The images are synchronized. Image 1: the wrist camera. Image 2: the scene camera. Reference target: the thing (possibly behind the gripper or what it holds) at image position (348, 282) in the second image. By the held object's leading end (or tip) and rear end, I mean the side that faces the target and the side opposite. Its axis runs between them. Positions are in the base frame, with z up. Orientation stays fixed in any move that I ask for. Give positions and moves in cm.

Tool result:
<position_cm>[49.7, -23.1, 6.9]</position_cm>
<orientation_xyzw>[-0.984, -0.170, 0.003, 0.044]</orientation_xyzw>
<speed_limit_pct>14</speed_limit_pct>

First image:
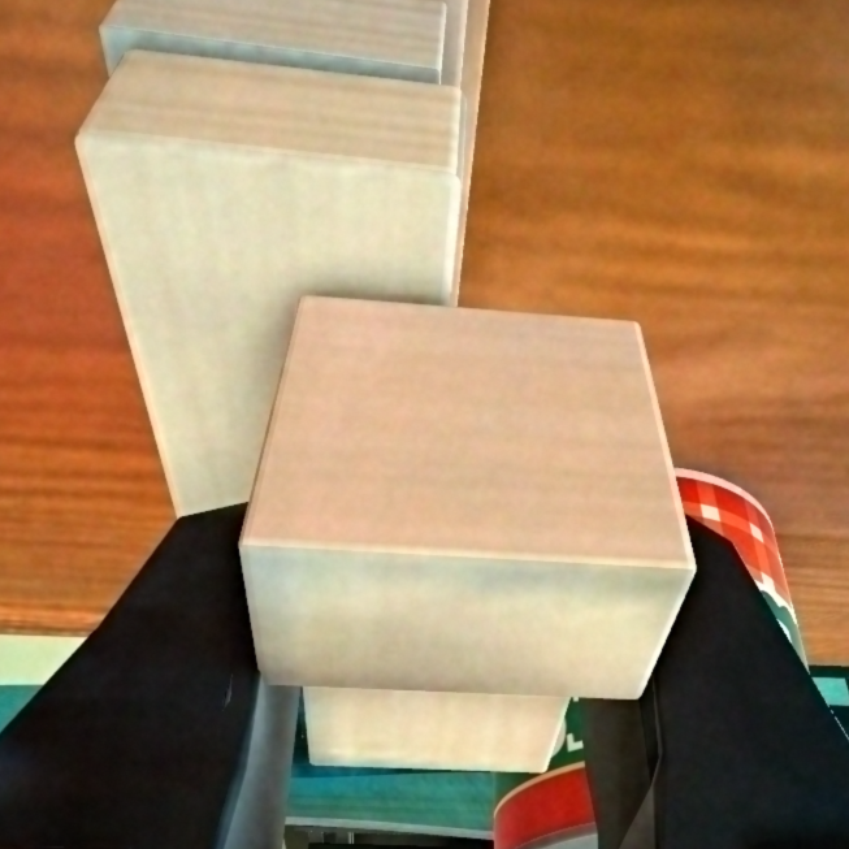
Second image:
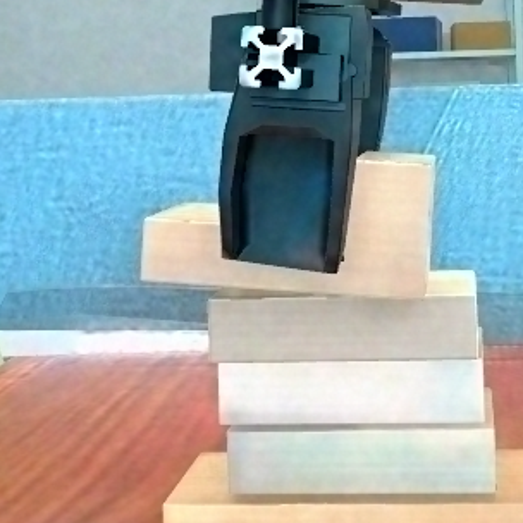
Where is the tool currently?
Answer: [49.7, -23.1, 6.9]
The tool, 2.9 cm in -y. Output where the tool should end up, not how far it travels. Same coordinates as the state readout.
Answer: [49.7, -26.0, 6.9]
